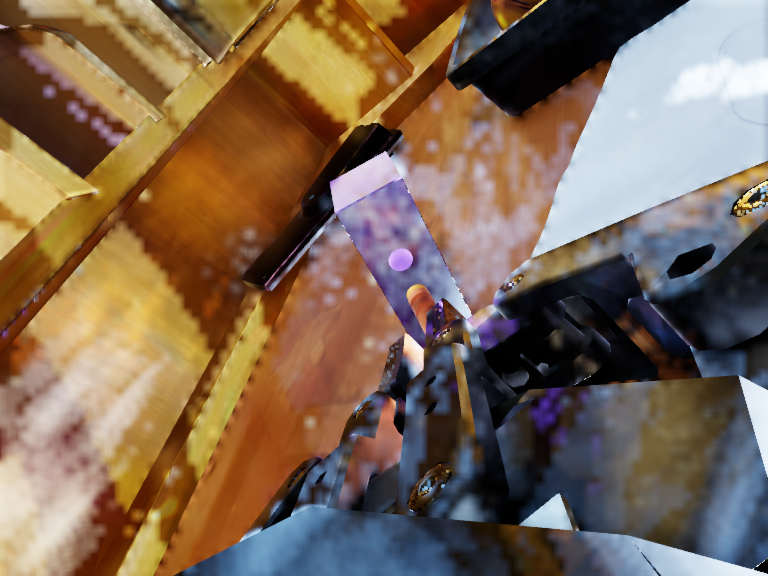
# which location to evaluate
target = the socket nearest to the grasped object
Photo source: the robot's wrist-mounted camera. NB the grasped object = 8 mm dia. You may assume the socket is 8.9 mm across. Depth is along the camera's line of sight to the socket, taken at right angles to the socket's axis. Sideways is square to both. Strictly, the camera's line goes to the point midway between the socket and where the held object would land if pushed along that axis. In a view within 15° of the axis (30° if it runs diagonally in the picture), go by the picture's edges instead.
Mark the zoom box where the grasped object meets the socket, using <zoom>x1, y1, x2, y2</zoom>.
<zoom>360, 220, 460, 320</zoom>
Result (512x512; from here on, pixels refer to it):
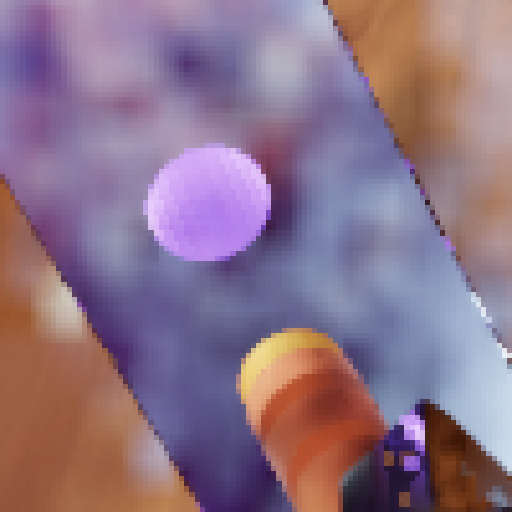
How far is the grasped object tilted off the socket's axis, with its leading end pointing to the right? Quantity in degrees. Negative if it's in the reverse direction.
-4
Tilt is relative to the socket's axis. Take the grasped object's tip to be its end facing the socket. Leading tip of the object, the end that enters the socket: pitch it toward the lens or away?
Away
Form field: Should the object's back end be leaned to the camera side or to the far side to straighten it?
The back end should be leaned 7° to the camera side.
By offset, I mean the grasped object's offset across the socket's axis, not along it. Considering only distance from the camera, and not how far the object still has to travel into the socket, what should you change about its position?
Move it closer to the camera
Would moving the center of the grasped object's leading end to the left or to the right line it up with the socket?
left
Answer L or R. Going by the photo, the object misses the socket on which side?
R
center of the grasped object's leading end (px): (290, 373)
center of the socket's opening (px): (208, 204)
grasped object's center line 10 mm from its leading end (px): (335, 454)
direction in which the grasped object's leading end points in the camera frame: [-0.24, -0.52, 0.82]
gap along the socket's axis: 13.6 mm
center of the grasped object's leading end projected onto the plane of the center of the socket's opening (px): (254, 288)
